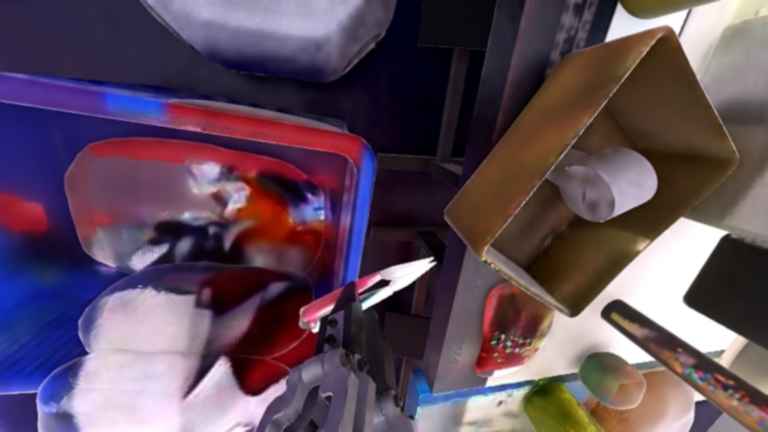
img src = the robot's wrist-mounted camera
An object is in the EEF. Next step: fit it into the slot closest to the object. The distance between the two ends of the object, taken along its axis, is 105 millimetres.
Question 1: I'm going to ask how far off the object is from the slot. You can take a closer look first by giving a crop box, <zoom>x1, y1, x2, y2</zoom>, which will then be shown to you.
<zoom>310, 70, 630, 390</zoom>
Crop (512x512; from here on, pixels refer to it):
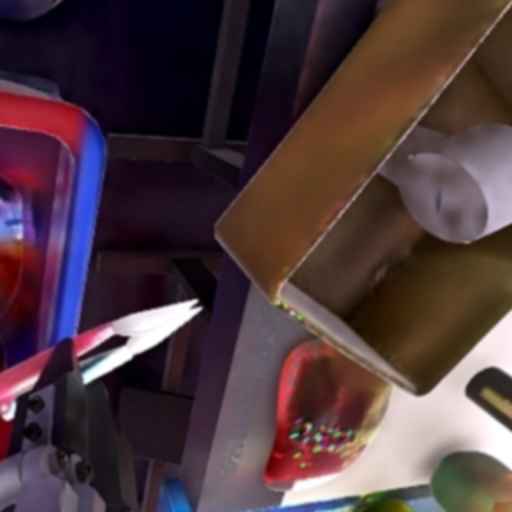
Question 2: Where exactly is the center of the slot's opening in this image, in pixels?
(438, 198)
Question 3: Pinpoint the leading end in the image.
(199, 303)
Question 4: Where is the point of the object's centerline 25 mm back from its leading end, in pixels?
(145, 330)
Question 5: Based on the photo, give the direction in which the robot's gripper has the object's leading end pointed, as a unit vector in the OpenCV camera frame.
[0.87, -0.46, -0.15]
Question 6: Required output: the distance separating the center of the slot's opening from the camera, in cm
21.1 cm
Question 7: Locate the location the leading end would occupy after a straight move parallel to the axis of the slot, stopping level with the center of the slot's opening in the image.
(430, 194)
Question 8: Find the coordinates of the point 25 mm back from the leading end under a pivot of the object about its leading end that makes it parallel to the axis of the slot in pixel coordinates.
(144, 330)
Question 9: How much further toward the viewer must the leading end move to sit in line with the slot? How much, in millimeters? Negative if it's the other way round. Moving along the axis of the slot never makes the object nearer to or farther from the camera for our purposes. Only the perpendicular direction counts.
2.5
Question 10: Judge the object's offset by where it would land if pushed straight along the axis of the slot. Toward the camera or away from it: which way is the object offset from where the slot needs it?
Away
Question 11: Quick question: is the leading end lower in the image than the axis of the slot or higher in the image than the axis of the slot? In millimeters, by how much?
2.6 mm higher
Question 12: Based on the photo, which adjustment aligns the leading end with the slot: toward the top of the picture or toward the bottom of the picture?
Down
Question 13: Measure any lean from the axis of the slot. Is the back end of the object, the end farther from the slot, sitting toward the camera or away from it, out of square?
Away from it
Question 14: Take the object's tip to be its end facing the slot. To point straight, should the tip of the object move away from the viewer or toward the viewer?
away
